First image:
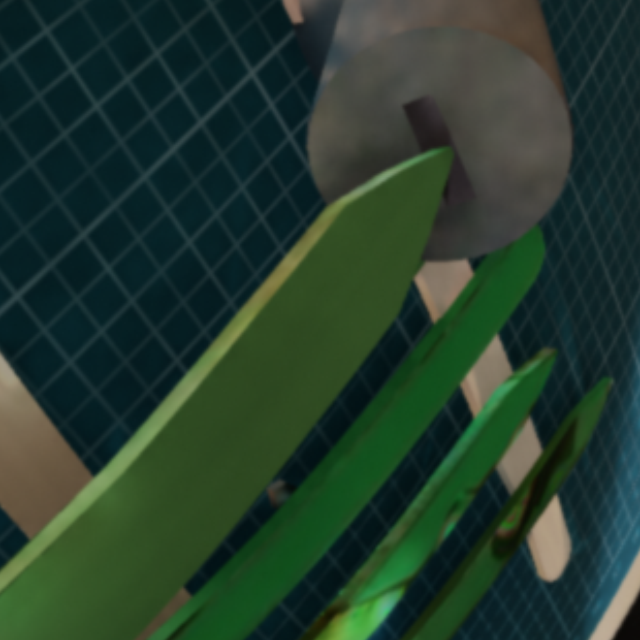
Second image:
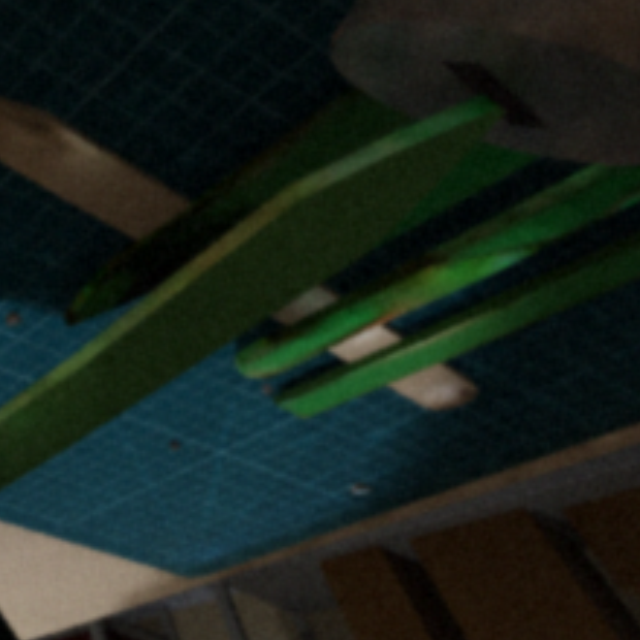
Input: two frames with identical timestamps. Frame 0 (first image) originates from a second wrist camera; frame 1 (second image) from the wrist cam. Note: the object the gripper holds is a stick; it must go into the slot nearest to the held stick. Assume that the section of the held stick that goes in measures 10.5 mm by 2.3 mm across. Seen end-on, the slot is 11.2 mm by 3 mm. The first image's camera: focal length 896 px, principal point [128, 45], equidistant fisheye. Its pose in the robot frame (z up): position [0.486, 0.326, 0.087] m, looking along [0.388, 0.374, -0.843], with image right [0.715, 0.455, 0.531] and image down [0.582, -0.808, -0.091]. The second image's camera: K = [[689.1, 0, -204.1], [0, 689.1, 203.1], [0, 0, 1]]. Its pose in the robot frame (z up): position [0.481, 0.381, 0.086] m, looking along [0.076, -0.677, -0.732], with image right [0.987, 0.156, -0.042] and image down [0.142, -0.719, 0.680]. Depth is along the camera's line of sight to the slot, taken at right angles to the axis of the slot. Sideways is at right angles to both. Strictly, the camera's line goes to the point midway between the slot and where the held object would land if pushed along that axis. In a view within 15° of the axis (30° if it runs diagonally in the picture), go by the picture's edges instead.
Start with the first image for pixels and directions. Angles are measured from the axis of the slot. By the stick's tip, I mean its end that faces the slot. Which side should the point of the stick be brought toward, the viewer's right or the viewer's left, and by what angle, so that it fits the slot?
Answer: The viewer's left, 24.8°

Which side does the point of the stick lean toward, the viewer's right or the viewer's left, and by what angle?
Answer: The viewer's right, 24.8°

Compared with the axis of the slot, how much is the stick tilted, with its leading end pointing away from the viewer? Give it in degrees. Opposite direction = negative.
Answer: -10.7

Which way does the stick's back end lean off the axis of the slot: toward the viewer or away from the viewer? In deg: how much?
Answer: 10.7° away

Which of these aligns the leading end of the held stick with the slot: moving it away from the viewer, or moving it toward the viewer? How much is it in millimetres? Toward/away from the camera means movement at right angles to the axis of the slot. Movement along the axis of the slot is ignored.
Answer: 0.6 mm away

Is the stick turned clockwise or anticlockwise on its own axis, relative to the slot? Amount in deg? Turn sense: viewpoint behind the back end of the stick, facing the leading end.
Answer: 2.7° anticlockwise
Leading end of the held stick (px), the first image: [443, 151]
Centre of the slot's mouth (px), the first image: [439, 152]
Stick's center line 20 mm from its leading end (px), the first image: [322, 307]
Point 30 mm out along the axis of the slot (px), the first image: [425, 394]
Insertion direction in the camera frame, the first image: [0.32, -0.38, 0.87]
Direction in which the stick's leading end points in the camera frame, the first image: [0.65, -0.50, 0.57]
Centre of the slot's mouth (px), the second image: [495, 95]
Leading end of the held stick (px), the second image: [494, 102]
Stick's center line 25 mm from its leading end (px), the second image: [225, 287]
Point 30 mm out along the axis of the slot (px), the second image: [287, 405]
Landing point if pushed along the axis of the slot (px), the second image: [500, 93]
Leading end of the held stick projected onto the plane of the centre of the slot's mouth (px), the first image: [443, 146]

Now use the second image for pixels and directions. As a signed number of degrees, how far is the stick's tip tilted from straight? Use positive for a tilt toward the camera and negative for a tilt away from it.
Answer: +15.3°

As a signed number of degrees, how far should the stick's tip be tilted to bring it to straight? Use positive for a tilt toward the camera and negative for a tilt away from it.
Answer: -15.3°

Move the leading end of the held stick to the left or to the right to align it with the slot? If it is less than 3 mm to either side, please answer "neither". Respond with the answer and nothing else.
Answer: neither
